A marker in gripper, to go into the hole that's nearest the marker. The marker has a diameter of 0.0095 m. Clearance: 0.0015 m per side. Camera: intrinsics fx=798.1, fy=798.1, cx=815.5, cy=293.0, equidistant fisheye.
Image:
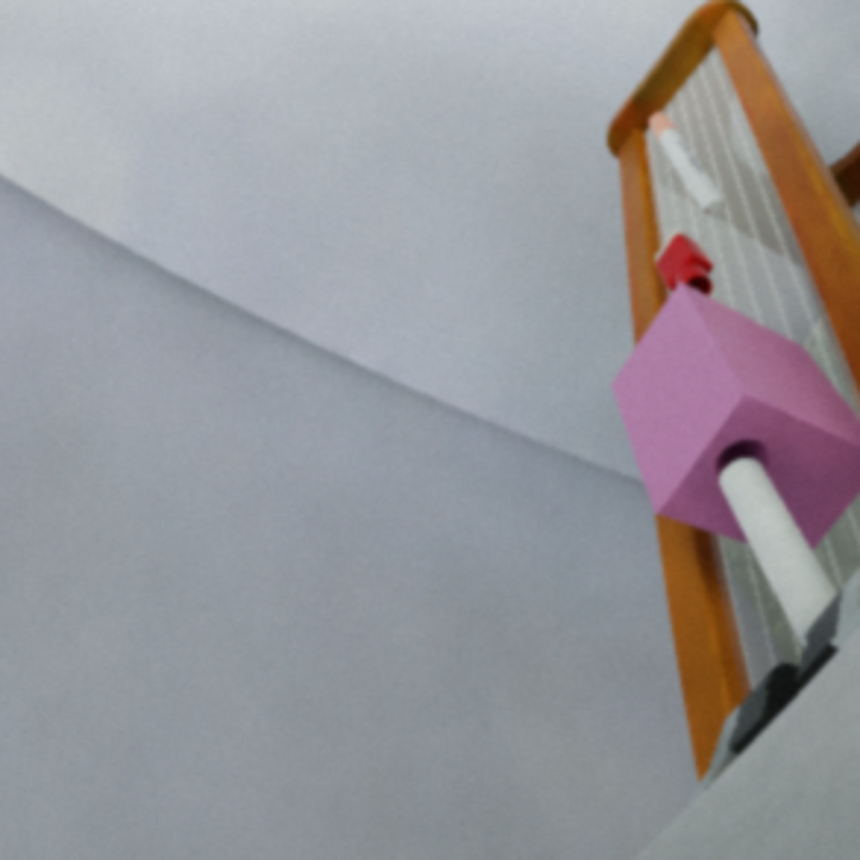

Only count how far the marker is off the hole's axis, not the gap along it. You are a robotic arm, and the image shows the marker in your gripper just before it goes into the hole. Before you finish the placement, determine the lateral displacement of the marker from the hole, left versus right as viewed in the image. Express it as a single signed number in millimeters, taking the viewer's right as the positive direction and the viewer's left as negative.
-1.6 mm
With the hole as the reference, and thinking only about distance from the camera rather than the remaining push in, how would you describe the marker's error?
Closer to the camera than the target
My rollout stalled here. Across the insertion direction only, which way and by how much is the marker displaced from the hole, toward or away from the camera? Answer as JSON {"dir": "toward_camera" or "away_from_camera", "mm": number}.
{"dir": "toward_camera", "mm": 2.8}
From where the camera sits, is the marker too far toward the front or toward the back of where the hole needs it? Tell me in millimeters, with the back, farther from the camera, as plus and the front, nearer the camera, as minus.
-2.8 mm
